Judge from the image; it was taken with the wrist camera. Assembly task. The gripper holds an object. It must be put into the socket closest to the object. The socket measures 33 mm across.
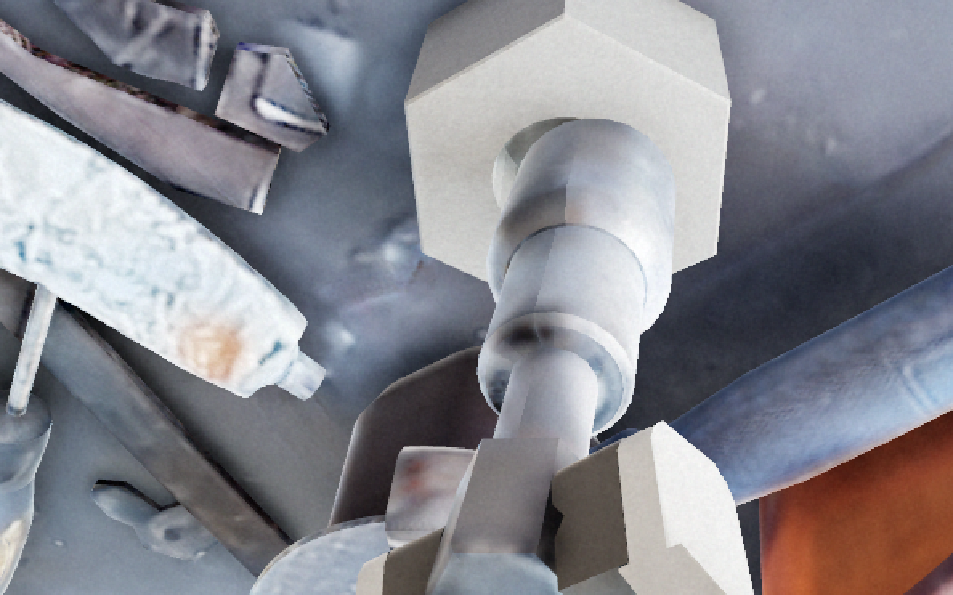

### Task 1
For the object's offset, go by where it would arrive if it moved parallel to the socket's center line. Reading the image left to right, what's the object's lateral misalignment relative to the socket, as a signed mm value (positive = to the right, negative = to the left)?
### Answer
+6.3 mm
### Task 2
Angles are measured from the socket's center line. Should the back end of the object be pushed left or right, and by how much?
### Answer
Right, 5°
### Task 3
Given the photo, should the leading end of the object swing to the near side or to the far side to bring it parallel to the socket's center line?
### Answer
near side
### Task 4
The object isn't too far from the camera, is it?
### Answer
No, it isn't.
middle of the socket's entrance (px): [566, 183]
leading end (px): [595, 191]
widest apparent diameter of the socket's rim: 150 px
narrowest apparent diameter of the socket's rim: 126 px
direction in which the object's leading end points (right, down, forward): [0.17, -0.50, 0.85]
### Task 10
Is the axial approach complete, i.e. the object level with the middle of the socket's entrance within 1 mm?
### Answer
no
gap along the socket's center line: 17.8 mm
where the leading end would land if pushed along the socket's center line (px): [596, 146]
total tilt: 9°
